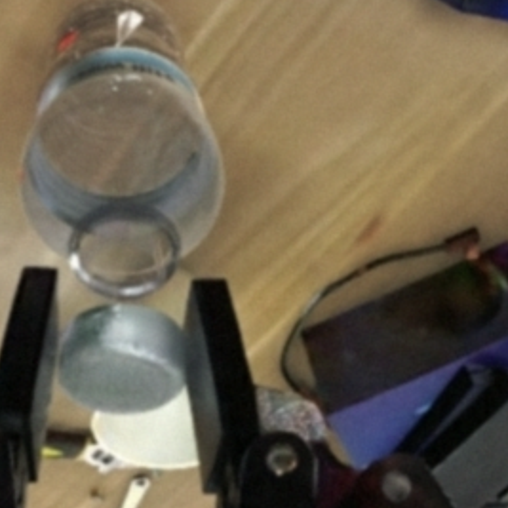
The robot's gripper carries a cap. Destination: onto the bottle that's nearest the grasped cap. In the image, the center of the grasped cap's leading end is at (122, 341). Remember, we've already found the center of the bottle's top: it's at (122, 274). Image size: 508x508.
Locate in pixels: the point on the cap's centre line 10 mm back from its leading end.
(122, 383)
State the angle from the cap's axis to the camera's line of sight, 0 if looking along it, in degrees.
56 degrees
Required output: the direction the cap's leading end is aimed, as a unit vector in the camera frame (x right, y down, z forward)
[-0.04, -0.83, 0.56]
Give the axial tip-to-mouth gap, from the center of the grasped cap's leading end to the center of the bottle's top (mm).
28 mm
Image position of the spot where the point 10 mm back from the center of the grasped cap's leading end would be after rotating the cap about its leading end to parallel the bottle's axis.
(123, 377)
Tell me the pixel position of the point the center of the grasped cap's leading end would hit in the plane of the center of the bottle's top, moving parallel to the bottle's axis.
(121, 261)
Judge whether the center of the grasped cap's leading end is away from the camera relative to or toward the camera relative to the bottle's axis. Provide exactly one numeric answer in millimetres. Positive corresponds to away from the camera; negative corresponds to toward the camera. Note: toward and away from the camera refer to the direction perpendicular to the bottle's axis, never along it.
-4
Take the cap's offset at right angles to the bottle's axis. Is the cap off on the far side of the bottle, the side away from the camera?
No
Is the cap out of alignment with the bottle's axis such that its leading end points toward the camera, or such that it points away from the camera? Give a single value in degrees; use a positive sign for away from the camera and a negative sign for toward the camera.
-11
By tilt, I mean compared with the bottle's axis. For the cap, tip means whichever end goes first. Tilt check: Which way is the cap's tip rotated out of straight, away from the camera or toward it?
The tip is rotated 11° toward the camera.
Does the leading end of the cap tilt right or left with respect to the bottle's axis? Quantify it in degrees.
Right, 1 degree
